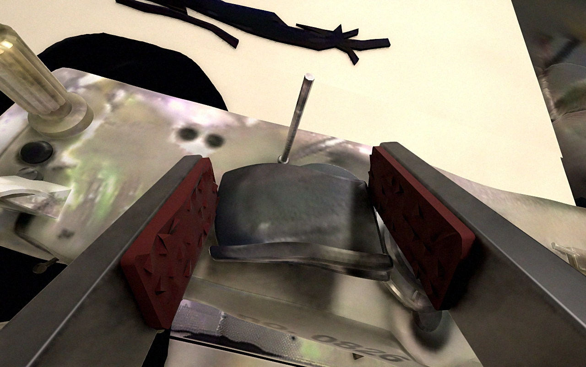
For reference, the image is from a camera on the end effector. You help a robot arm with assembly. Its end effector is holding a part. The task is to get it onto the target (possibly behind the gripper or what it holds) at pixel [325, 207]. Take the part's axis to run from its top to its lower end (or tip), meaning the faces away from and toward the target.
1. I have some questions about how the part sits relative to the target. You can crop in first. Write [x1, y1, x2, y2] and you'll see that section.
[70, 47, 390, 367]
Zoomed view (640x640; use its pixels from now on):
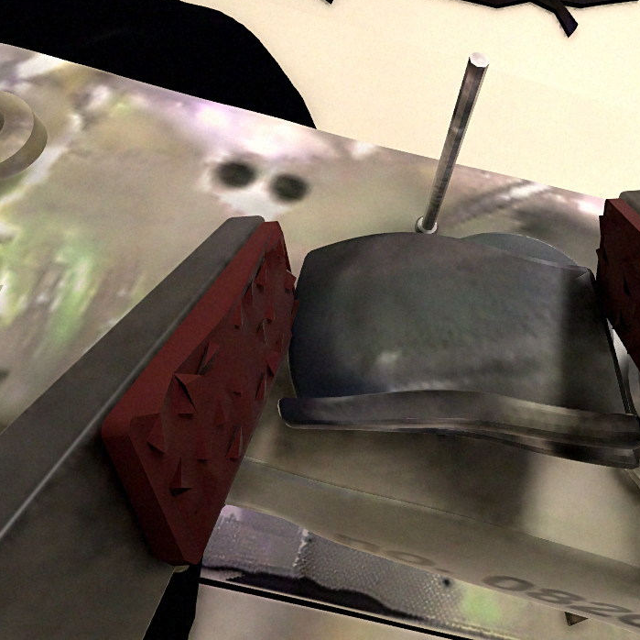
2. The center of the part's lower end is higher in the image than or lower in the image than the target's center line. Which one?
Lower
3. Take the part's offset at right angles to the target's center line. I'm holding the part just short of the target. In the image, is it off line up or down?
down
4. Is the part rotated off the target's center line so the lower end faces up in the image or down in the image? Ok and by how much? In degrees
5° down
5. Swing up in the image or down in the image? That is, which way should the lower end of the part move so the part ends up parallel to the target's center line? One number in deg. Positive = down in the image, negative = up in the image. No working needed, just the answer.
-5
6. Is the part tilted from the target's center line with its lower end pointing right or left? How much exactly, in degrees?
12° right
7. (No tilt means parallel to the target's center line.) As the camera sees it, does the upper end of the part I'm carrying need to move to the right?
Yes
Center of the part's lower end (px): [455, 333]
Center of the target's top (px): [511, 321]
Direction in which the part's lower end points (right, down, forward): [0.03, 0.49, 0.87]
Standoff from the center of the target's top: 14.4 mm
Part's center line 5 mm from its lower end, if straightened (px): [462, 322]
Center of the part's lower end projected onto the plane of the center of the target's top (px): [440, 357]
